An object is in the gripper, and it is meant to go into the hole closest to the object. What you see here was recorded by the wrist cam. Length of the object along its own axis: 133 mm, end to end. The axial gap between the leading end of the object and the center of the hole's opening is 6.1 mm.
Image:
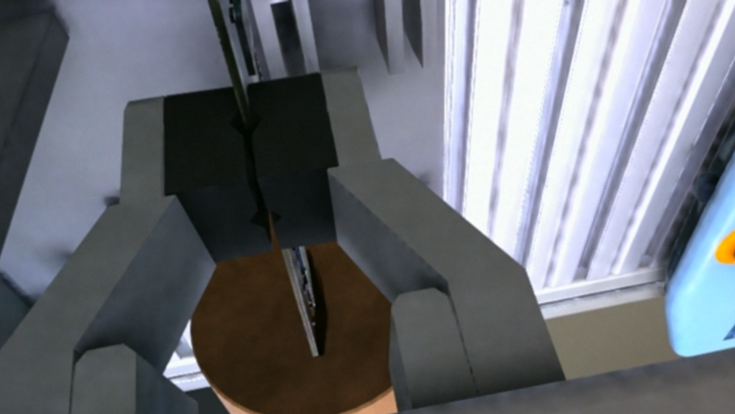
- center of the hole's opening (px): (311, 298)
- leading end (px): (308, 300)
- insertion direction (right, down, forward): [0.11, 0.65, 0.75]
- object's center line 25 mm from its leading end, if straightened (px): (287, 235)
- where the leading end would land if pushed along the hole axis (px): (312, 313)
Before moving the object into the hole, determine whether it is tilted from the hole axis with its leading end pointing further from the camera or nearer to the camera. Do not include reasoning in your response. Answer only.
further
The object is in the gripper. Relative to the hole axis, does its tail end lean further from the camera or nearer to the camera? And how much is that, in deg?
5° nearer
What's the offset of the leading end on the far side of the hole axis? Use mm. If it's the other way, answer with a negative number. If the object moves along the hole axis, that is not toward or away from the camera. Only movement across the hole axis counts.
-4.2
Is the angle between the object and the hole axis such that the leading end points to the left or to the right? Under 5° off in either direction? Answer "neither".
neither
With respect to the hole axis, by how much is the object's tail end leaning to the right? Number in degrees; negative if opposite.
1
